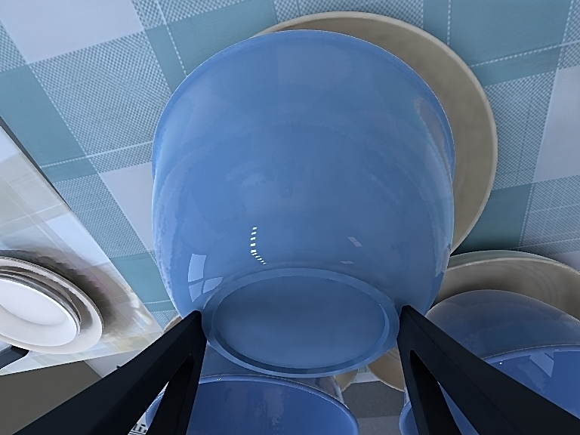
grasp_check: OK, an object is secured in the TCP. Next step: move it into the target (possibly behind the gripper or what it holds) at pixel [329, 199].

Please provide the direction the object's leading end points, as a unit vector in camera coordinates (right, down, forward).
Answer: [0.03, -0.62, 0.78]
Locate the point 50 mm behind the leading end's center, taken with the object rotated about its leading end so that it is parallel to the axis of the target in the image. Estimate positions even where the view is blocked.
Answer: [300, 252]
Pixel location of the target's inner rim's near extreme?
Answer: [320, 18]
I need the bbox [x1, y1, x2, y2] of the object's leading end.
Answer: [154, 30, 453, 288]
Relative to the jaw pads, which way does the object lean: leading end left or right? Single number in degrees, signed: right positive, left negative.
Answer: 0
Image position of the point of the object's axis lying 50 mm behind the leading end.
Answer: [299, 259]
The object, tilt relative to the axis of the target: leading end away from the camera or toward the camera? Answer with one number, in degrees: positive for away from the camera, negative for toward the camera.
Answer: -5
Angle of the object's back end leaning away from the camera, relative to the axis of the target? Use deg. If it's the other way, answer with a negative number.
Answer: 5
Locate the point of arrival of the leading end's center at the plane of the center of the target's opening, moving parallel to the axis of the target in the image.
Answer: [300, 188]
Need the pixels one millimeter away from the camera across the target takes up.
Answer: 1.4
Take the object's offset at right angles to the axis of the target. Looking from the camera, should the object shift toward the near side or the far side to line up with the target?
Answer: Far side
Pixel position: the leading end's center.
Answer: [300, 197]
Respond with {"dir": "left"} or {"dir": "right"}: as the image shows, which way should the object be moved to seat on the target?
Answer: {"dir": "right"}
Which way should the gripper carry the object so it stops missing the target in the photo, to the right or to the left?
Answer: It should carry it to the right.
